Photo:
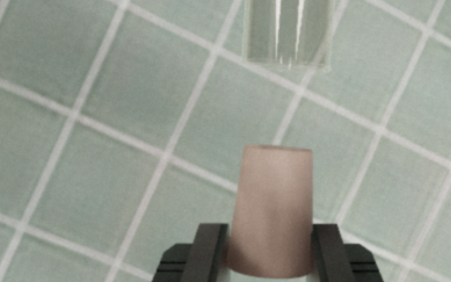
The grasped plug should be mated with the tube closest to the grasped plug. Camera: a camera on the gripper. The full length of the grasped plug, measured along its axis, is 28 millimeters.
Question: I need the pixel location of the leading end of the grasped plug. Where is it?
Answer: (278, 147)
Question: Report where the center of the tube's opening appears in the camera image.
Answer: (285, 69)
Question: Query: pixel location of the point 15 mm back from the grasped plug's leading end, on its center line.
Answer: (273, 213)
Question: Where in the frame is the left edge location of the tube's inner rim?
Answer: (246, 66)
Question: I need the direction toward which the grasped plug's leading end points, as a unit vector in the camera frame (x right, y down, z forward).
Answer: [0.08, -0.99, -0.09]
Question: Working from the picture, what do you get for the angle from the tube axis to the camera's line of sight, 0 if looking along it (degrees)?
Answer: 87
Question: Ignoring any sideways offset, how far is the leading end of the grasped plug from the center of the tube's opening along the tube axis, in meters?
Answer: 0.0170 m
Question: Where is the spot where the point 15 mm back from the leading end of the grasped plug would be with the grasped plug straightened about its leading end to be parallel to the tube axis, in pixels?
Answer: (273, 213)
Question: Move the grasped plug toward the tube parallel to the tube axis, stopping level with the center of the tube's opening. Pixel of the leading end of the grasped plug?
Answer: (283, 70)
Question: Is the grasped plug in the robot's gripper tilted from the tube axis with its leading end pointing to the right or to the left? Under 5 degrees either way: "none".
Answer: none
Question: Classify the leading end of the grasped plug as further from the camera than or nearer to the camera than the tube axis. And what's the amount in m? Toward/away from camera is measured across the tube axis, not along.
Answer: Hard to tell from this view: probably between 0.0120 m nearer and 0.0070 m further. A closer look or another angle would help.
